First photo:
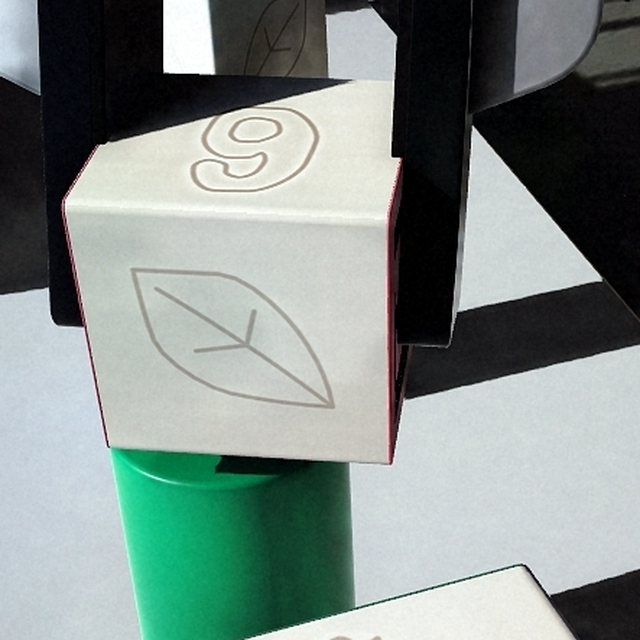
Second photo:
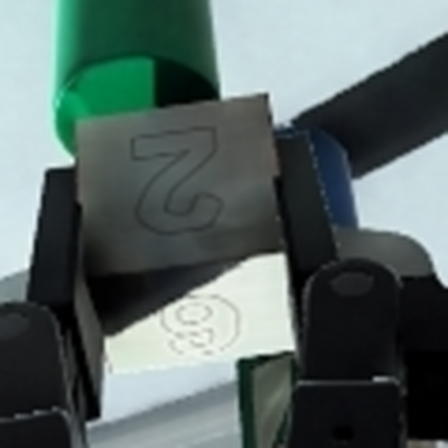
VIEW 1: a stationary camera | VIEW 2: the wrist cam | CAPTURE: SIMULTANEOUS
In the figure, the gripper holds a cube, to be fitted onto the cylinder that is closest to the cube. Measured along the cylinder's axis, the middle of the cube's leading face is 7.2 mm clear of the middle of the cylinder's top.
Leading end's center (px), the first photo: [273, 376]
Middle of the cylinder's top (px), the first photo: [228, 411]
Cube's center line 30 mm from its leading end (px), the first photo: [255, 135]
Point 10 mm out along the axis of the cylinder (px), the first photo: [221, 339]
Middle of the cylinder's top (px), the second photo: [137, 120]
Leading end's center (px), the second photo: [181, 159]
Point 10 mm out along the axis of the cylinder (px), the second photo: [139, 164]
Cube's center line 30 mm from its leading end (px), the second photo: [195, 317]
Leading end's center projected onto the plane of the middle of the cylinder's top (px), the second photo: [179, 128]
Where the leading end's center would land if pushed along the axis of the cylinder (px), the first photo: [277, 428]
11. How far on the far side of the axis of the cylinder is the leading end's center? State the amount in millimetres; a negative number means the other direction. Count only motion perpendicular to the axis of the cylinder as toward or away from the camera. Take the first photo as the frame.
-4.6
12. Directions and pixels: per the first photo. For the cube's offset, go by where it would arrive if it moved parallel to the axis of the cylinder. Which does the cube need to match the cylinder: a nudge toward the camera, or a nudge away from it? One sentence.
It needs a nudge away from the camera.
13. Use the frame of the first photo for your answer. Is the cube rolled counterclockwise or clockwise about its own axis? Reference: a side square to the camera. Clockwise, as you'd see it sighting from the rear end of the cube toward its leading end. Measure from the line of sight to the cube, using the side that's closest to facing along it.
Clockwise
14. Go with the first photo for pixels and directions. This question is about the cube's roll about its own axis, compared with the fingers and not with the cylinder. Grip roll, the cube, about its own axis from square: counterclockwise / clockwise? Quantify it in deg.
0°
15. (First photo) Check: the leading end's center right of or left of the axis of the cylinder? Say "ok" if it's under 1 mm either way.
Right
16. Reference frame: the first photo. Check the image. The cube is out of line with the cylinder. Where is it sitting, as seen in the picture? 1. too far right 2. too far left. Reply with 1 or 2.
1
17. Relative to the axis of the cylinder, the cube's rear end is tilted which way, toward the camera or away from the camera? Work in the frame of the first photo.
Toward
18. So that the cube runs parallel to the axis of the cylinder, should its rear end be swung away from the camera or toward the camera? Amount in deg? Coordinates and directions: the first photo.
Away, 5°
